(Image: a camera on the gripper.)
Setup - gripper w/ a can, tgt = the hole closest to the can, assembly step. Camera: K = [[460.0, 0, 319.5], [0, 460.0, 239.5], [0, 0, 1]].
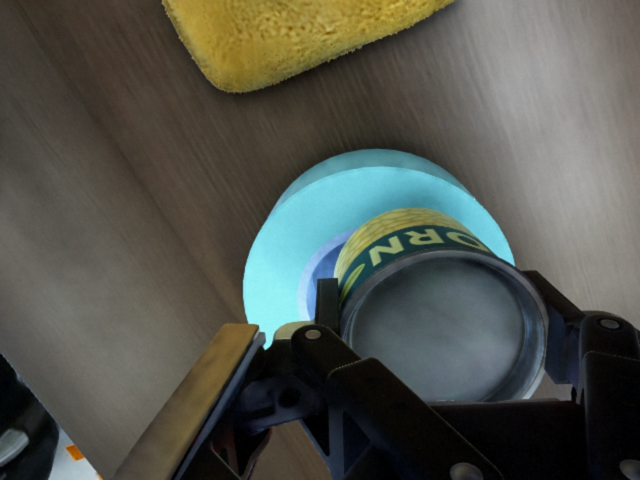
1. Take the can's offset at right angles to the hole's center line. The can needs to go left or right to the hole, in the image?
Left
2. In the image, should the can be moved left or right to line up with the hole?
Left
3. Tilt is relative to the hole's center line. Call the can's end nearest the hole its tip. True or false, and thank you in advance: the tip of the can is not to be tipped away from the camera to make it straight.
True
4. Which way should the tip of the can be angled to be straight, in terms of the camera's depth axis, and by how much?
Toward the camera, 2°
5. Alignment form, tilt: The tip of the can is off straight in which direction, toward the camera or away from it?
The tip is off straight by 2° away from the camera.
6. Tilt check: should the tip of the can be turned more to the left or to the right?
right
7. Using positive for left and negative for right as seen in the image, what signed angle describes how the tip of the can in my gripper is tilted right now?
4°
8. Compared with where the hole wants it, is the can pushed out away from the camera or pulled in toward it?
Pulled in
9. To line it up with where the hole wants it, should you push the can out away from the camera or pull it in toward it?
Push out
